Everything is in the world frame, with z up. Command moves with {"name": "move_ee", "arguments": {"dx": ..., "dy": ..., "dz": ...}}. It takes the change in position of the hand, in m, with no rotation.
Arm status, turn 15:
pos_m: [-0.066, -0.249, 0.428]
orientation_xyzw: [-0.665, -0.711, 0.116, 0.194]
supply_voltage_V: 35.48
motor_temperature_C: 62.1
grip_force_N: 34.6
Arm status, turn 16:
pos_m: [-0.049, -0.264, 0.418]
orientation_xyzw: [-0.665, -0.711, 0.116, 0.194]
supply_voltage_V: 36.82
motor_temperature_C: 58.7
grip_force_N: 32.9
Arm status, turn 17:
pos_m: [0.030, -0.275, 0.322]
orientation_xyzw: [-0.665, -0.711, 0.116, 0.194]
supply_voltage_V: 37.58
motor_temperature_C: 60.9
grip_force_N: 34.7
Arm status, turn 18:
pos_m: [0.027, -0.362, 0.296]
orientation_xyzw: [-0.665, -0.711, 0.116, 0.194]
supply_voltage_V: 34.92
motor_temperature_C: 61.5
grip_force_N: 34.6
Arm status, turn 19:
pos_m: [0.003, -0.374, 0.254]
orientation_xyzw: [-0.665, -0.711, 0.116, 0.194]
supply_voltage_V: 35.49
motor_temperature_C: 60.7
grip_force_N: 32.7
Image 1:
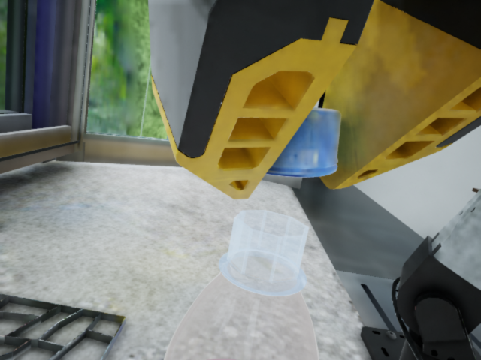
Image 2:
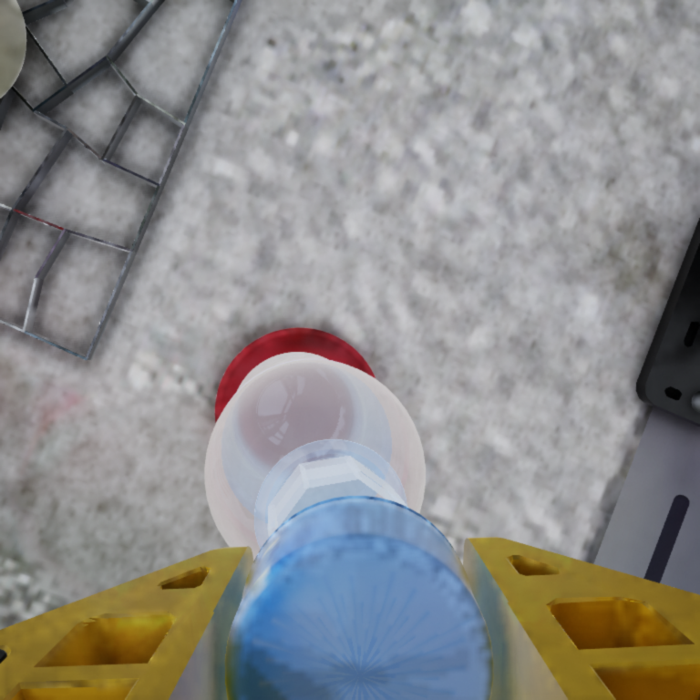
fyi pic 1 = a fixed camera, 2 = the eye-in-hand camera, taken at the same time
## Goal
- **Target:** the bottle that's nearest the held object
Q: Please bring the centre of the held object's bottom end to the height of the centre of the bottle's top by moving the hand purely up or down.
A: {"name": "move_ee", "arguments": {"dx": 0.000, "dy": 0.000, "dz": -0.021}}

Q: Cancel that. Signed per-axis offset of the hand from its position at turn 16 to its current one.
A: [0.052, -0.110, -0.164]
